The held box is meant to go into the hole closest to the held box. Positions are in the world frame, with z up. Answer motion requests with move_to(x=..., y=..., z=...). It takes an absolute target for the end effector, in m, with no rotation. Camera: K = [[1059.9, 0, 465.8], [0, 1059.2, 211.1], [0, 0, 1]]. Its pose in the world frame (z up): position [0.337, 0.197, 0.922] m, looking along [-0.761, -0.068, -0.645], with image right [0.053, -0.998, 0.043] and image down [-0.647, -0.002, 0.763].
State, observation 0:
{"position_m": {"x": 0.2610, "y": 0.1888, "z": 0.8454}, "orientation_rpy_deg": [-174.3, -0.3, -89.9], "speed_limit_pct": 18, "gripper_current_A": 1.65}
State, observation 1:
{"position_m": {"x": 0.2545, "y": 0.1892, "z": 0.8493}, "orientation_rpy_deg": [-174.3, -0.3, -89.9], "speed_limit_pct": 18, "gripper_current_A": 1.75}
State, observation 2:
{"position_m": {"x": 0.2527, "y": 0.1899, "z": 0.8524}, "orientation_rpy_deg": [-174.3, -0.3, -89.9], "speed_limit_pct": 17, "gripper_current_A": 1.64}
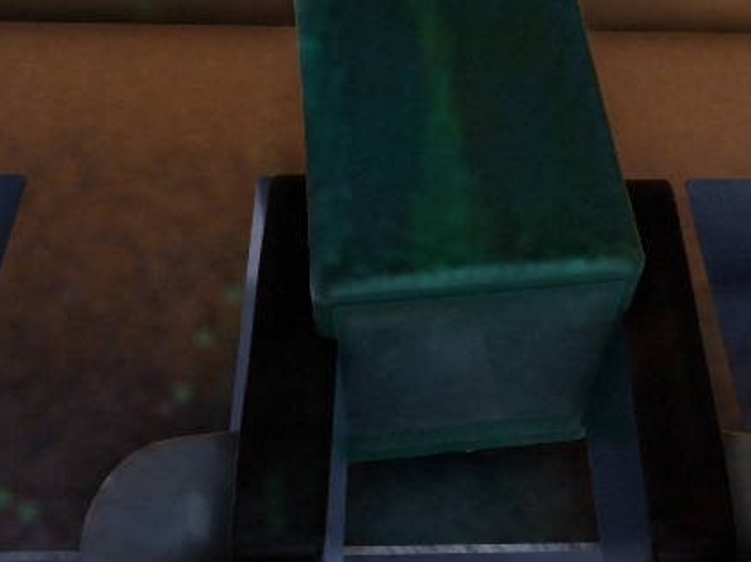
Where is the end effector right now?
{"x": 0.2527, "y": 0.1899, "z": 0.8524}
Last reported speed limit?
17%
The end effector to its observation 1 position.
move_to(x=0.2545, y=0.1892, z=0.8493)
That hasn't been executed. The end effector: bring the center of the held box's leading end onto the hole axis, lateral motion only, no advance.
move_to(x=0.2527, y=0.2000, z=0.8493)
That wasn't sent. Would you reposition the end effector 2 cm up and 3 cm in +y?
move_to(x=0.2527, y=0.2199, z=0.8724)
